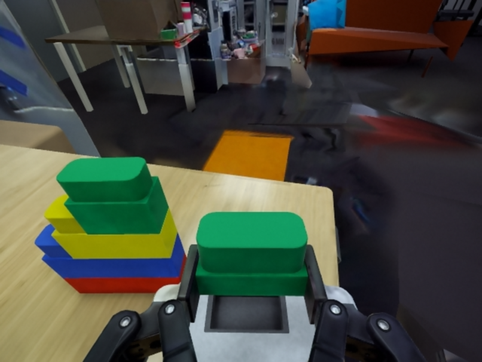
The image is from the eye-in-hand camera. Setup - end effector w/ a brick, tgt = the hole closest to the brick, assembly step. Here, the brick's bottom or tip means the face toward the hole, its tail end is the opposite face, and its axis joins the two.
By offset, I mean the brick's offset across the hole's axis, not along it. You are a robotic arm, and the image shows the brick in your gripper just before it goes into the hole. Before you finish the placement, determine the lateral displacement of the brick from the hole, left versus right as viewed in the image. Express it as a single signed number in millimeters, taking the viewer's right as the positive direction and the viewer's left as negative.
+5 mm

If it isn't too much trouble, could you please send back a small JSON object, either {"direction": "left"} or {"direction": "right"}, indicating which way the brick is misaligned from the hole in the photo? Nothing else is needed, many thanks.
{"direction": "right"}

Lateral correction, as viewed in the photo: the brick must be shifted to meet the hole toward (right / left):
Left

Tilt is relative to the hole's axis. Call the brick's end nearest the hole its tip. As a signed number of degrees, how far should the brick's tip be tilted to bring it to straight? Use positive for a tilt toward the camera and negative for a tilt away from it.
-9°

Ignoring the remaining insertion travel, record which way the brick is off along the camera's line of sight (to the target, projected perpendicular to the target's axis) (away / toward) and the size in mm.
Toward, 12 mm
